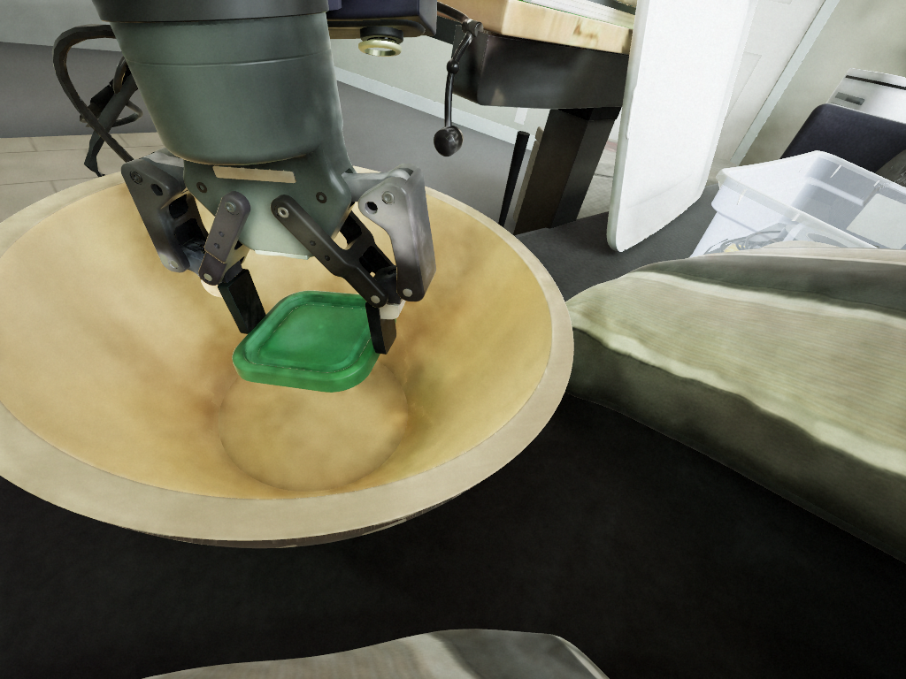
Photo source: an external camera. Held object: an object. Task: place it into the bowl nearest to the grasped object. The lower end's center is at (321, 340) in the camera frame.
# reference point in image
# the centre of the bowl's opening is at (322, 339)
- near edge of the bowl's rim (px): (328, 510)
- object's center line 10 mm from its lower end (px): (317, 328)
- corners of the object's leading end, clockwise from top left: (293, 298), (404, 308), (358, 397), (222, 378)
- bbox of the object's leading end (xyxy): [222, 298, 404, 397]
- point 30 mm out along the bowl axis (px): (321, 303)
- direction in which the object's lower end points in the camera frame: [0.05, 0.76, 0.64]
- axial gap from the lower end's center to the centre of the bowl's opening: 11.1 mm
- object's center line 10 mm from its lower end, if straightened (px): (320, 328)
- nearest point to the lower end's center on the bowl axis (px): (321, 326)
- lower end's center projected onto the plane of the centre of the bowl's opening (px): (321, 353)
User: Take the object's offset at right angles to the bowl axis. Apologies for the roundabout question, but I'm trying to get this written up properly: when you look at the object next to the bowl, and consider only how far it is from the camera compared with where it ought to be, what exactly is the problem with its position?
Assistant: It's too close to the camera
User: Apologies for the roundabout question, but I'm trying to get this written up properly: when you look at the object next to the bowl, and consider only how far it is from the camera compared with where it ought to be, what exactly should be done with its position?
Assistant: Move it farther from the camera
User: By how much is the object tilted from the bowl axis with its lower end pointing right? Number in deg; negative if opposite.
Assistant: 13
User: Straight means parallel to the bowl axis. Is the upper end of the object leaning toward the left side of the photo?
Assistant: Yes
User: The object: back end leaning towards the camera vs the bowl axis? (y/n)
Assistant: no
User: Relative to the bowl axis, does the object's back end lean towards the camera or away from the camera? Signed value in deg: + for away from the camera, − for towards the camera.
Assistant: 4
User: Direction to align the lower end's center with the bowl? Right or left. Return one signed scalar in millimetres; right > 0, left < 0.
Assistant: 0.7
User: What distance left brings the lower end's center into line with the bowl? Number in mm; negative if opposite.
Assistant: -0.7
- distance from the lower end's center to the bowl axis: 13.8 mm
